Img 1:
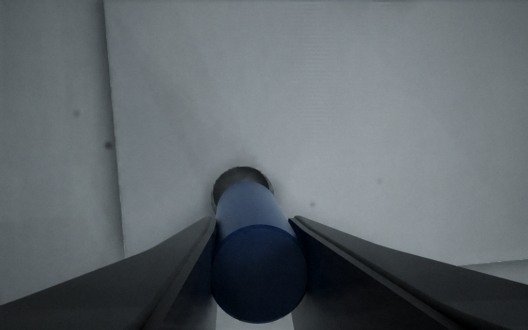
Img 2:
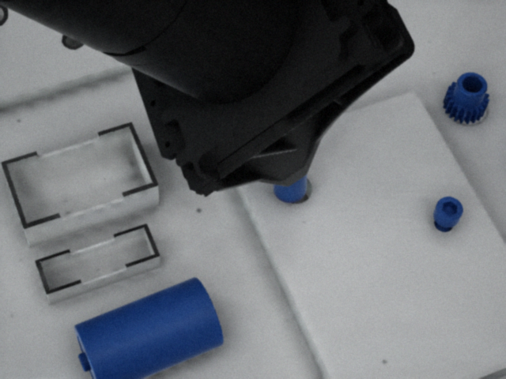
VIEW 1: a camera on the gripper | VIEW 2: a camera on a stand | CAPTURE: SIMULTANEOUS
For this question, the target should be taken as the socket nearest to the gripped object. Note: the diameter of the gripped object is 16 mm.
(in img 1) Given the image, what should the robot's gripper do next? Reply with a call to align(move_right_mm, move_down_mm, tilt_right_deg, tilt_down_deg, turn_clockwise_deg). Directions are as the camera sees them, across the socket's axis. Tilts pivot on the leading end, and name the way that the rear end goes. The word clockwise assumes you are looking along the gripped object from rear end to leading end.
align(-1.1, -3.2, 0, -4, 0)
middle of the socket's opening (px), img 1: (242, 197)
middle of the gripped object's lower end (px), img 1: (247, 211)
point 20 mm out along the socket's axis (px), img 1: (245, 207)
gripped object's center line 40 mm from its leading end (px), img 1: (256, 256)
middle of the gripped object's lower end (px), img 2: (289, 188)
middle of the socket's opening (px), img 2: (294, 188)
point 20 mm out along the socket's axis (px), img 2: (298, 166)
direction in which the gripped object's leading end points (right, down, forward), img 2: [0.02, 0.49, 0.87]
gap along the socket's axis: 2.9 mm
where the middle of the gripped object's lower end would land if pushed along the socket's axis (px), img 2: (289, 191)
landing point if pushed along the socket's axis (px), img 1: (246, 209)
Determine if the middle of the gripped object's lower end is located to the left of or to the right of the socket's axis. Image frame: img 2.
left
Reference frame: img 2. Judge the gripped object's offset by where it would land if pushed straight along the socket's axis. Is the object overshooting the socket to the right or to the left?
left
